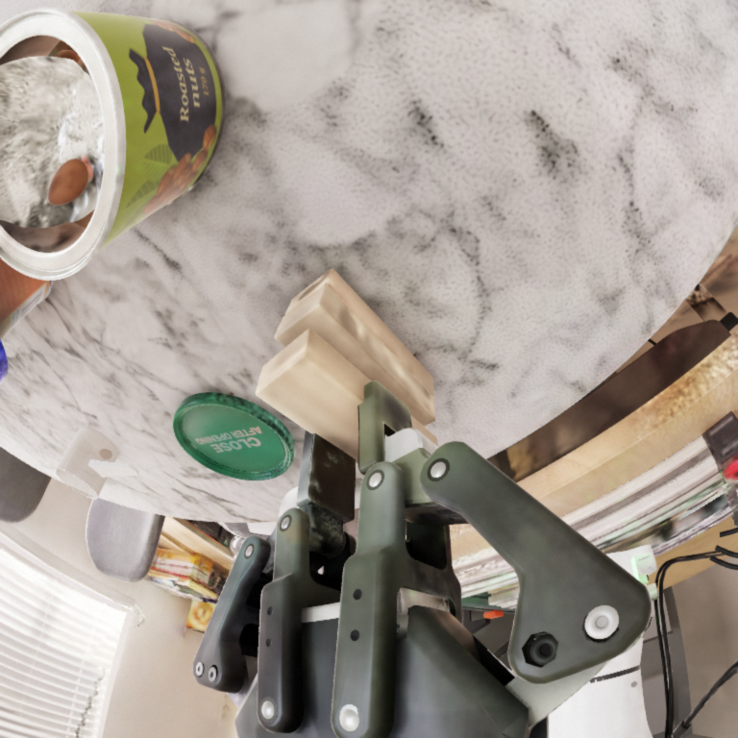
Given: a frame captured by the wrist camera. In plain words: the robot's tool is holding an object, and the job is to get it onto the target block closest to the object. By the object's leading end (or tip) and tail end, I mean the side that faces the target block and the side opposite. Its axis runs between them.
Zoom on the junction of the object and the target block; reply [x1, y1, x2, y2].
[150, 210, 470, 530]
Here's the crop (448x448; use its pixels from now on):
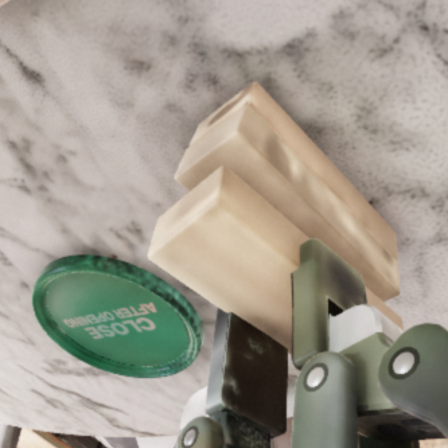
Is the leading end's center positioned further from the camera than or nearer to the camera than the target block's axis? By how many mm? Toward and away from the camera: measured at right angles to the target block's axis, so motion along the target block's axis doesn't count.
1.6 mm further
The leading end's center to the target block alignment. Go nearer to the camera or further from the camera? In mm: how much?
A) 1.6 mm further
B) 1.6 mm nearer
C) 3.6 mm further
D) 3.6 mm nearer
B
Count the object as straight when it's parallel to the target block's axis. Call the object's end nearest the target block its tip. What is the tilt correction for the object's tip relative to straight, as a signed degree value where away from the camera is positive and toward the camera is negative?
-3.0°
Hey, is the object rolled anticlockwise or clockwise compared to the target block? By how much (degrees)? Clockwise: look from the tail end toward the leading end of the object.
1.3 degrees anticlockwise
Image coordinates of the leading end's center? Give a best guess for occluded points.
(291,273)
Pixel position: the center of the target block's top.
(295,242)
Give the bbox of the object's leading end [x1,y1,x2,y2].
[156, 162, 402, 350]
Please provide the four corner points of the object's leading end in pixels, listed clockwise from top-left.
(156,218), (223,162), (402,317), (338,350)
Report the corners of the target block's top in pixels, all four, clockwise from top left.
(170,178), (236,128), (402,295), (338,323)
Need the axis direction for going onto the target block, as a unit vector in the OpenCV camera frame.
[0.07, -0.67, 0.74]
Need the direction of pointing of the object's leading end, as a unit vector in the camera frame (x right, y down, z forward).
[-0.04, -0.64, 0.77]
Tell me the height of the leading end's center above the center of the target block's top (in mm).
11.0
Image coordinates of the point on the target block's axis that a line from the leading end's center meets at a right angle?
(292,270)
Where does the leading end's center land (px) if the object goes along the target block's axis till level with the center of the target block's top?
(294,245)
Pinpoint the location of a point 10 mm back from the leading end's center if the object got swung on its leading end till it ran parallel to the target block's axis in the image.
(287,301)
